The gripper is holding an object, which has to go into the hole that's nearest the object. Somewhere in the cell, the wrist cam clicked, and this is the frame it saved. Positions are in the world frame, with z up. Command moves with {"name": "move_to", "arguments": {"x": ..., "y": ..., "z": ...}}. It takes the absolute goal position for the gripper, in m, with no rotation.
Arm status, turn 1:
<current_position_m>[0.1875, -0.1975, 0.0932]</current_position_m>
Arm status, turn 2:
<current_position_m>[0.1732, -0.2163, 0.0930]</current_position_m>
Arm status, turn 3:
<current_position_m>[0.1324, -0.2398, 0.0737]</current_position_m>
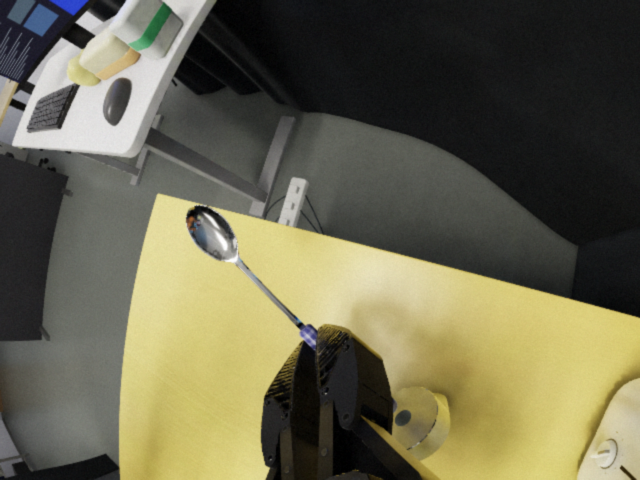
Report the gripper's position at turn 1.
[0.1875, -0.1975, 0.0932]
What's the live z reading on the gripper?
0.0737
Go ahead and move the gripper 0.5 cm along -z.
{"name": "move_to", "arguments": {"x": 0.1324, "y": -0.2398, "z": 0.0687}}
